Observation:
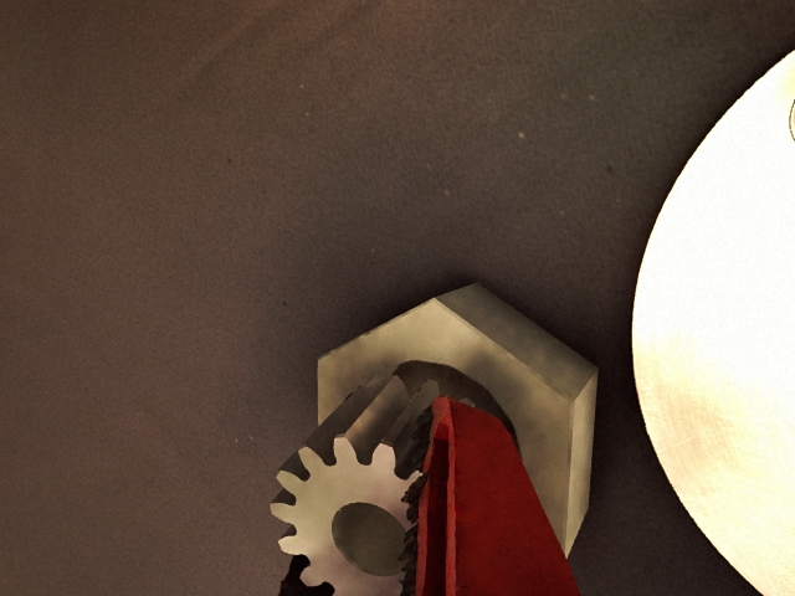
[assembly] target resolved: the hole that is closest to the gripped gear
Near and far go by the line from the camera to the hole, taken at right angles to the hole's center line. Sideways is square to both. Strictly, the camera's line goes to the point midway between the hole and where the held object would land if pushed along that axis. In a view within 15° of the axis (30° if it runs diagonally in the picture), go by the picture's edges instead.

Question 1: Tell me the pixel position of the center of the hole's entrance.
[429, 454]

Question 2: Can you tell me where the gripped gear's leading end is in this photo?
[416, 463]

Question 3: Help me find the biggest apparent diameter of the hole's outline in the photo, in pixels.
196 px

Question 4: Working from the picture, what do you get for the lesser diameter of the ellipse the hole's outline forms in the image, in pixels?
159 px

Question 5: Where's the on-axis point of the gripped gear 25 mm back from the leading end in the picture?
[371, 538]

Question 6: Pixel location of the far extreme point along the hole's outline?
[372, 503]

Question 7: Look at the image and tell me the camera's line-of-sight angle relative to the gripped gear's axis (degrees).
38.6°

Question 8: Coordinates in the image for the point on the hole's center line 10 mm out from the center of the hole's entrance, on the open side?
[409, 471]

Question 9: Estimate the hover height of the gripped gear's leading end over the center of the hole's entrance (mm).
5.8 mm

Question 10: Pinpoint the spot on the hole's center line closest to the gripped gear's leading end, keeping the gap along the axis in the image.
[418, 464]

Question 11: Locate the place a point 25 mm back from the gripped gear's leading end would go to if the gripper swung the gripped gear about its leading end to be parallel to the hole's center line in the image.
[356, 516]

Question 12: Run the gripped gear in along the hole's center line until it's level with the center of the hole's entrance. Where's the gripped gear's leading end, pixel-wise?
[428, 453]

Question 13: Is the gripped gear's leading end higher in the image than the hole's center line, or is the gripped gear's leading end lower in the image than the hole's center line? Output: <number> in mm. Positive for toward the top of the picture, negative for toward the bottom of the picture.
+0.3

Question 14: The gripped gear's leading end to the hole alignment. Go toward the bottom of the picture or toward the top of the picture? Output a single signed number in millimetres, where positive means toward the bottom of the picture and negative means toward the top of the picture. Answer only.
+0.3

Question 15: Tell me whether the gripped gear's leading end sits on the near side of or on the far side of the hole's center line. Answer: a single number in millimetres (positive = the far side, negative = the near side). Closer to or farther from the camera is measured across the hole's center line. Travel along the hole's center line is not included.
+0.1

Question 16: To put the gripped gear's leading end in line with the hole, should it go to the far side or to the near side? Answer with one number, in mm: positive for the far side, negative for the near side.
-0.1
